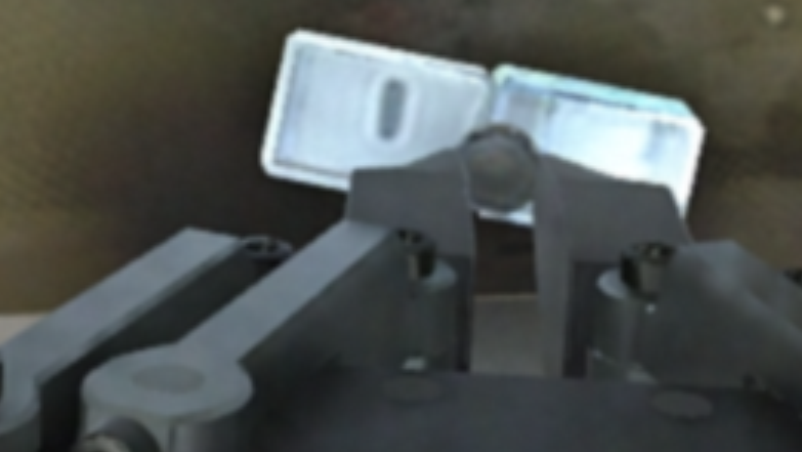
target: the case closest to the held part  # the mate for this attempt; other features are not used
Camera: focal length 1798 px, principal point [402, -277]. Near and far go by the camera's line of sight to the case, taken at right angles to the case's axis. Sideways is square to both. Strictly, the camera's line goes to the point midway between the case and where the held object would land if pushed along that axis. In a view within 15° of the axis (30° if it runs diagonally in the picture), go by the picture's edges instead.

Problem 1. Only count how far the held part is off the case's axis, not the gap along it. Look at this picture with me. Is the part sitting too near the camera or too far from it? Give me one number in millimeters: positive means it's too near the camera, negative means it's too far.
+6.9 mm

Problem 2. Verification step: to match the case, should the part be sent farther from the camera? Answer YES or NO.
YES

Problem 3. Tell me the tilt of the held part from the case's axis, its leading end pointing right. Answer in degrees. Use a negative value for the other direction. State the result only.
5
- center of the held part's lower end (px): [496, 163]
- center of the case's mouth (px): [588, 167]
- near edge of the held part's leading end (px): [476, 123]
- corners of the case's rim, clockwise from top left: [508, 89], [694, 127], [668, 243], [482, 206]
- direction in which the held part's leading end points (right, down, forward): [0.02, -0.08, 1.00]
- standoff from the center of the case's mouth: 3.5 mm
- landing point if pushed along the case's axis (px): [492, 155]
